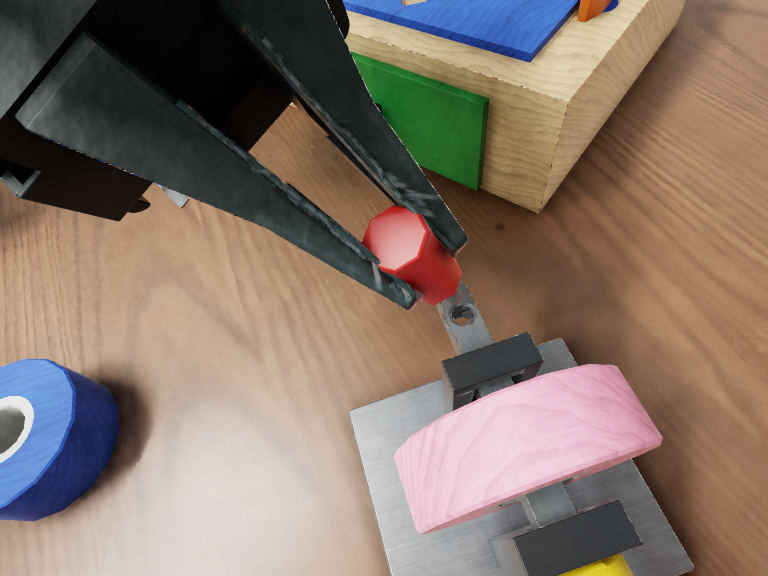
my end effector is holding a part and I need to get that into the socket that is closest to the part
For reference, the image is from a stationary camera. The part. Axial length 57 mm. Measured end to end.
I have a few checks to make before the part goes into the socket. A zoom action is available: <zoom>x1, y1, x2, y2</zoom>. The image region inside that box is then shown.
<zoom>400, 210, 530, 340</zoom>
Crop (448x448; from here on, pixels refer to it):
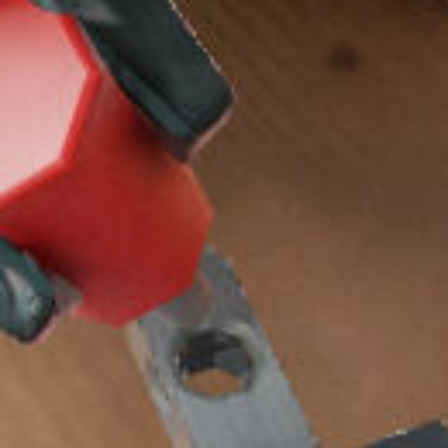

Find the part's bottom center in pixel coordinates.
x=198, y=314

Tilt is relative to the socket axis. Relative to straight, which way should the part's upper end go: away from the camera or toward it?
Its upper end should go away from the camera.

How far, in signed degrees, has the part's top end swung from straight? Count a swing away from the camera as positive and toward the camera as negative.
-15°

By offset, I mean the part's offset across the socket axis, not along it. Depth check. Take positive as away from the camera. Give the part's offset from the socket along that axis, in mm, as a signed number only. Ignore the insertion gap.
+2.1

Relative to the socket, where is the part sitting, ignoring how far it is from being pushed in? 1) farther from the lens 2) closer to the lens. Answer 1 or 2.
1

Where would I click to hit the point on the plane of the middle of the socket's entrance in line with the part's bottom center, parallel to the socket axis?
x=198, y=336

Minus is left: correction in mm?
1.7 mm

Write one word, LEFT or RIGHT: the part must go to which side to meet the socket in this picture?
RIGHT

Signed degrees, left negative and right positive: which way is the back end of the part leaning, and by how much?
-14°

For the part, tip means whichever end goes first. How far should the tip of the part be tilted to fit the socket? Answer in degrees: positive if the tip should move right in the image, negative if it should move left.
-14°

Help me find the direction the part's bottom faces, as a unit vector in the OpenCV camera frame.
[0.39, 0.27, 0.88]

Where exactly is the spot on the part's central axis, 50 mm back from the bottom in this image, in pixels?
x=15, y=132
